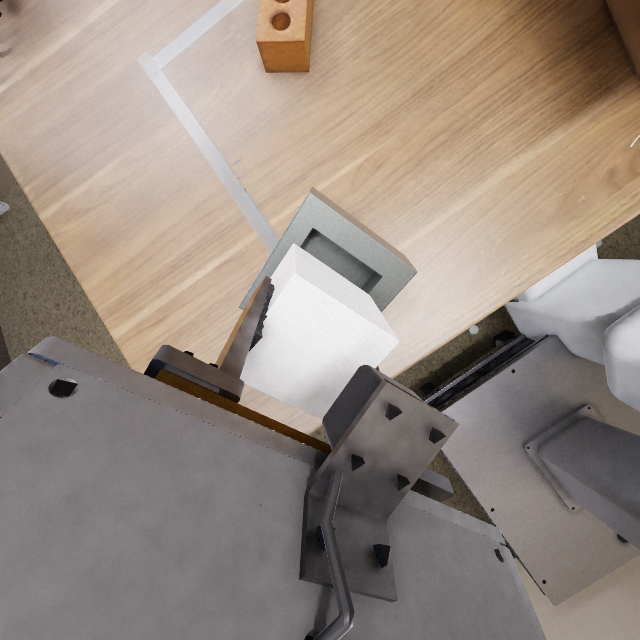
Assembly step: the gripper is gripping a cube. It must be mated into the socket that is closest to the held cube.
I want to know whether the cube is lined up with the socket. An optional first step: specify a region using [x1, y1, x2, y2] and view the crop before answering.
[150, 140, 410, 400]
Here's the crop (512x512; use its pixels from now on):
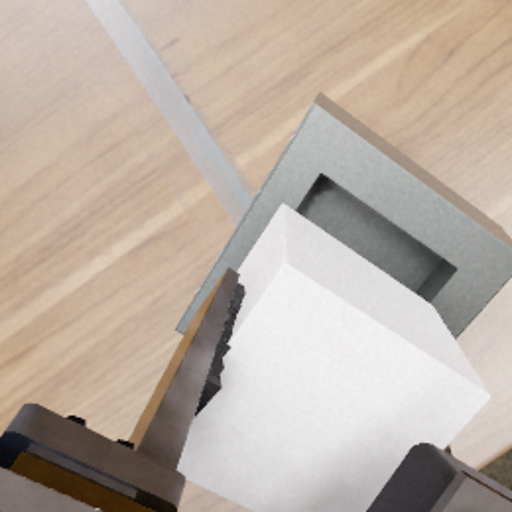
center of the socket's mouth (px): (343, 287)
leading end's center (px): (308, 329)
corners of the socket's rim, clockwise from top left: (320, 172), (458, 268), (361, 384), (232, 306)
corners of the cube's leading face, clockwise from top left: (282, 202), (433, 305), (329, 433), (182, 352)
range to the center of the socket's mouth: 23.8 cm
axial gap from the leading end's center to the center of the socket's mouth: 31.6 mm
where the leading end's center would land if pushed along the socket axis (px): (313, 294)
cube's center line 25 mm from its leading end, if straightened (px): (303, 363)

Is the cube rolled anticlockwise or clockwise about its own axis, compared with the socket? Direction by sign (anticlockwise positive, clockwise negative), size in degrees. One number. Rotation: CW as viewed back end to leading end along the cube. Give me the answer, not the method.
-1

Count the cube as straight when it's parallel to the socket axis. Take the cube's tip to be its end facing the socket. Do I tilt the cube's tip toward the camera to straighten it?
Yes.

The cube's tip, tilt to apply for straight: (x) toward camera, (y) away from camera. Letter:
x

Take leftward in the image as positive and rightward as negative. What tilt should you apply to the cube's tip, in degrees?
-6°

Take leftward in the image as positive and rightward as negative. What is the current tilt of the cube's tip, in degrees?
6°

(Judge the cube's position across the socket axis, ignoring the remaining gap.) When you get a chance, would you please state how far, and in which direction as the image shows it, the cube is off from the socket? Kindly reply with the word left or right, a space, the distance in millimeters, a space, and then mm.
left 12.1 mm

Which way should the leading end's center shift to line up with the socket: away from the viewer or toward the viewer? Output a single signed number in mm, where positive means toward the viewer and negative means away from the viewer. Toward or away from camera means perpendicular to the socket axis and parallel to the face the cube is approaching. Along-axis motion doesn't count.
3.9

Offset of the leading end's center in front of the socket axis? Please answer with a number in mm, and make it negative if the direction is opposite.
-3.9
